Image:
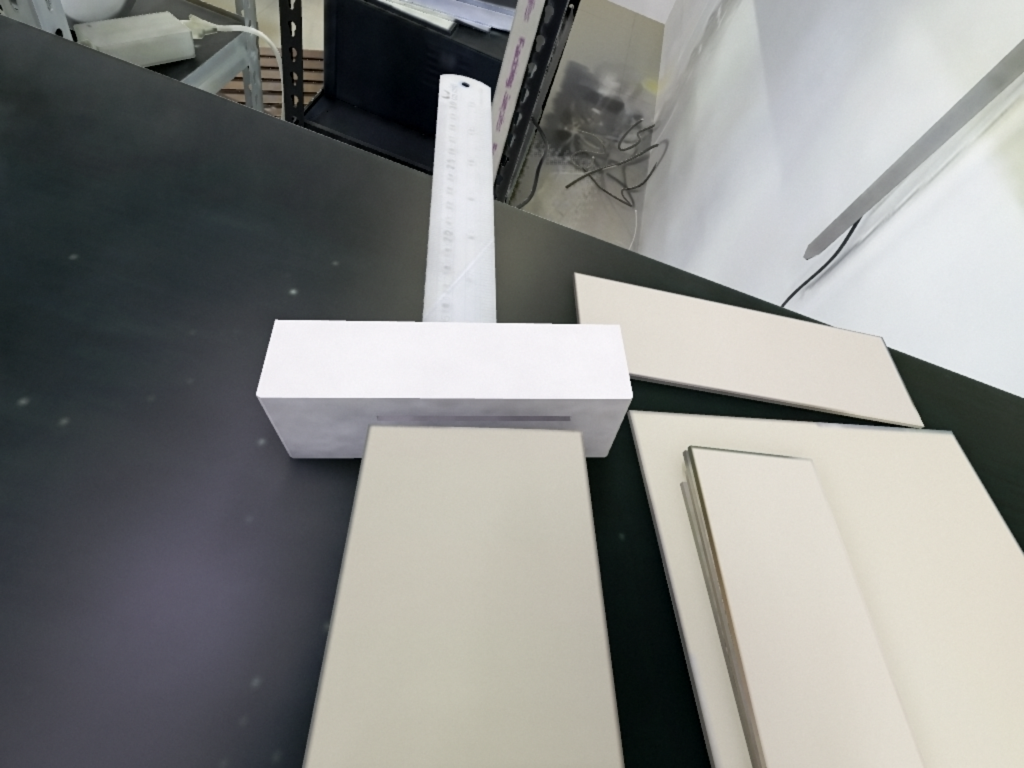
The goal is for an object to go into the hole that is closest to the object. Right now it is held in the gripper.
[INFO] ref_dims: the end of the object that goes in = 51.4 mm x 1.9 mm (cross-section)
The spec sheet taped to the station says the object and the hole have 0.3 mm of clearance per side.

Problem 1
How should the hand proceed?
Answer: Swing the object's back end 8° further from the camera, pivoting on its leading end. Shift the object 0.0116 m further from the camera. Then slide it straight in.
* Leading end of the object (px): (476, 429)
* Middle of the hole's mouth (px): (475, 418)
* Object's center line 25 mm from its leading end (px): (473, 523)
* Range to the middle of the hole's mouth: 15.3 cm
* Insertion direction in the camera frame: [-0.04, -0.83, 0.56]
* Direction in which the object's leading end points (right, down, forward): [-0.02, -0.74, 0.67]
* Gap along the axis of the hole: 0.0101 m
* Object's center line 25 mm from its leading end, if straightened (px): (476, 529)
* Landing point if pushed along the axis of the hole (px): (476, 394)
